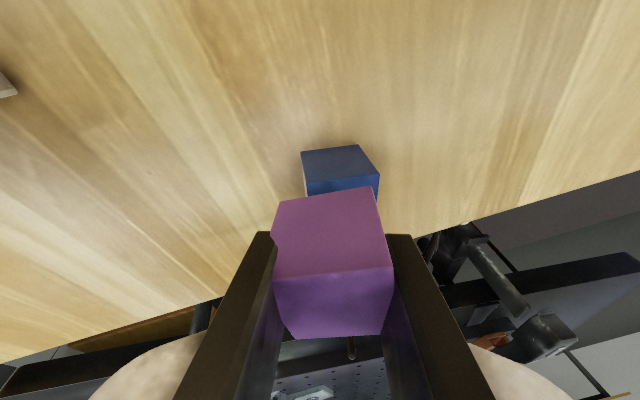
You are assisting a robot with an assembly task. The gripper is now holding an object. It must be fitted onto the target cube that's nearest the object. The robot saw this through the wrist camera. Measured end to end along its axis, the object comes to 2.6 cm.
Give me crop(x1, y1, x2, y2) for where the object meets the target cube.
crop(180, 110, 410, 340)
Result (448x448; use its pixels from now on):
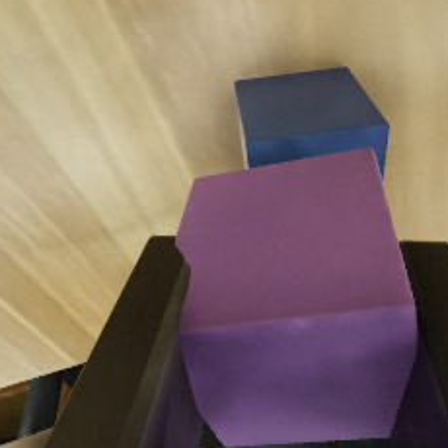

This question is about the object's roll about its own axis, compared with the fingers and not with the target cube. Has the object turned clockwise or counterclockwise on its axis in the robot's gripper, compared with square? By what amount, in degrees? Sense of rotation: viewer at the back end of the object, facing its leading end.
counterclockwise, 13°

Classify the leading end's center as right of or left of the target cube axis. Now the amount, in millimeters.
left, 5 mm

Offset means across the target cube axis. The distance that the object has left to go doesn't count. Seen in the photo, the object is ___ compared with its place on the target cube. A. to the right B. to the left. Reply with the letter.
B

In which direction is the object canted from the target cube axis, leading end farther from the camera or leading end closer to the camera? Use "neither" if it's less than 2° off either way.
farther

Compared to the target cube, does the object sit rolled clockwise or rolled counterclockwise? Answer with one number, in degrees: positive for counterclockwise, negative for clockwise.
10

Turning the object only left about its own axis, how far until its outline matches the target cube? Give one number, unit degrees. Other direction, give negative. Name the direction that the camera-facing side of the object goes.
-10

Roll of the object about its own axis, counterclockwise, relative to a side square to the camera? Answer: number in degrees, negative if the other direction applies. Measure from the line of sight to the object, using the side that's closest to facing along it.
11

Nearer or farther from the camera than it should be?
nearer

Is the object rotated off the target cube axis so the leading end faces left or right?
right

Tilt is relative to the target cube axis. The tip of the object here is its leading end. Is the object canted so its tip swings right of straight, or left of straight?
Right

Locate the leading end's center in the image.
(298, 227)

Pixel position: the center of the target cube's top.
(319, 190)

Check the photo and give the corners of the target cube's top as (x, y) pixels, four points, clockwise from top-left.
(245, 143), (392, 123), (378, 228), (257, 247)

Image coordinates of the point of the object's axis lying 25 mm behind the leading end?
(299, 388)

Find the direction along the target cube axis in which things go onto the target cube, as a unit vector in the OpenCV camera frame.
[-0.16, -0.60, 0.78]

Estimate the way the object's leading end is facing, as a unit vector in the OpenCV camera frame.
[0.04, -0.60, 0.80]

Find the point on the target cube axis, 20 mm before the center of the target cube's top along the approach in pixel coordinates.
(350, 272)

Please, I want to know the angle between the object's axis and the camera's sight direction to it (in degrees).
44°

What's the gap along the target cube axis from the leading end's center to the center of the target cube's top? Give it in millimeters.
14 mm

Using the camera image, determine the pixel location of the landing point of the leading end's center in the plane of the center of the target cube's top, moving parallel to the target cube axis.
(282, 172)

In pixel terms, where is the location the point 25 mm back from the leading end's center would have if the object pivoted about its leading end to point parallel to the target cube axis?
(344, 386)
